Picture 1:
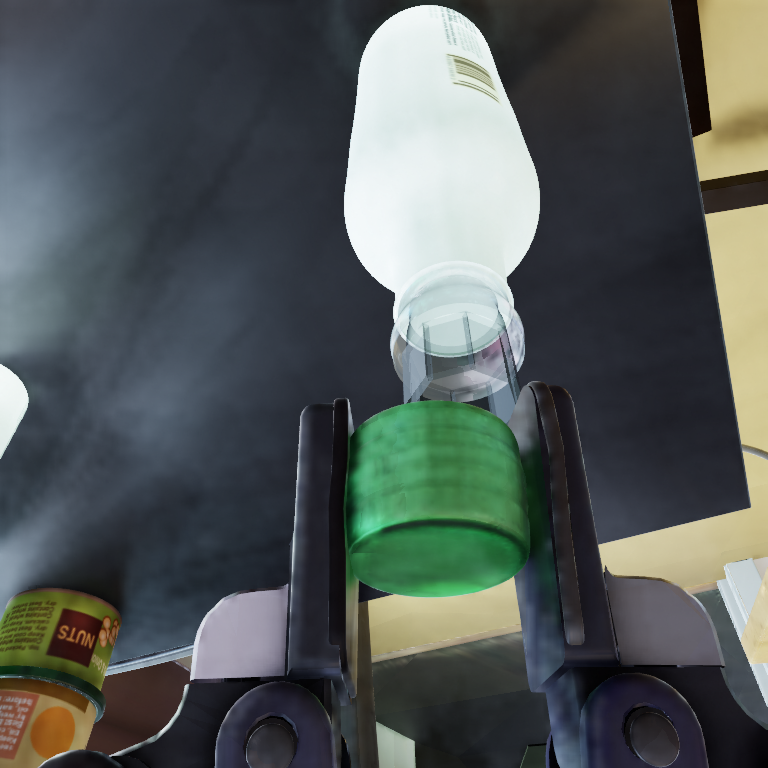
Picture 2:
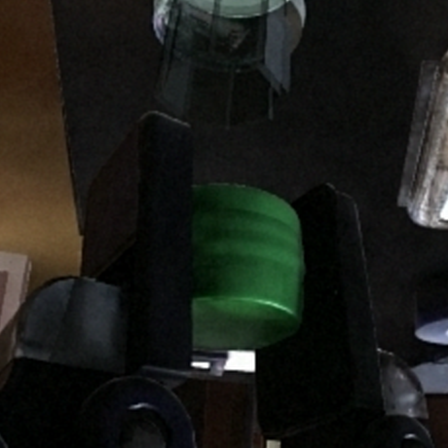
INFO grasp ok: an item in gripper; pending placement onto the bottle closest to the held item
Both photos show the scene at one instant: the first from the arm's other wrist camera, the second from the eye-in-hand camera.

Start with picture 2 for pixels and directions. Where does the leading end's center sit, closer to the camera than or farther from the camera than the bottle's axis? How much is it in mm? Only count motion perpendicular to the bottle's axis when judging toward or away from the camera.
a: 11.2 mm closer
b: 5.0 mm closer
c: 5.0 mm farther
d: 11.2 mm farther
d

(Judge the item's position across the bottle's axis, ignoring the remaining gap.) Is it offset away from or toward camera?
Away

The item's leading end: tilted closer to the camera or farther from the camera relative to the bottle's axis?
Farther

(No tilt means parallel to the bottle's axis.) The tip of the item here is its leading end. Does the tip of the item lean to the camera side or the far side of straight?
It leans to the far side, by 5°.

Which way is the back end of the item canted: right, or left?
It's canted right.

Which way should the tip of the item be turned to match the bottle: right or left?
Right

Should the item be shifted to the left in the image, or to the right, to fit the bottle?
It should be shifted to the left.

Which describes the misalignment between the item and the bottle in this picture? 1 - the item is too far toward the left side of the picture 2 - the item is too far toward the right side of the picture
2
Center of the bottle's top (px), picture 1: (465, 409)
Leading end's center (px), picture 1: (430, 450)
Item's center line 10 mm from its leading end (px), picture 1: (433, 511)
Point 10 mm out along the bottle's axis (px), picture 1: (470, 453)
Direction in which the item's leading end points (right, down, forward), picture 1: [0.00, -0.77, 0.64]
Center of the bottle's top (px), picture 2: (220, 94)
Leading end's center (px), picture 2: (219, 223)
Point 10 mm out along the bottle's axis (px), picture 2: (214, 149)
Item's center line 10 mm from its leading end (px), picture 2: (218, 282)
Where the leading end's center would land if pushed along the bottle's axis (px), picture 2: (227, 132)
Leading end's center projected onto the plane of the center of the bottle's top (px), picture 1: (424, 373)

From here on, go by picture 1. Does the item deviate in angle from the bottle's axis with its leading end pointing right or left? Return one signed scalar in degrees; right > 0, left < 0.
1

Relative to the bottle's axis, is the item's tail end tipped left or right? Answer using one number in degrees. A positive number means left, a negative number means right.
1
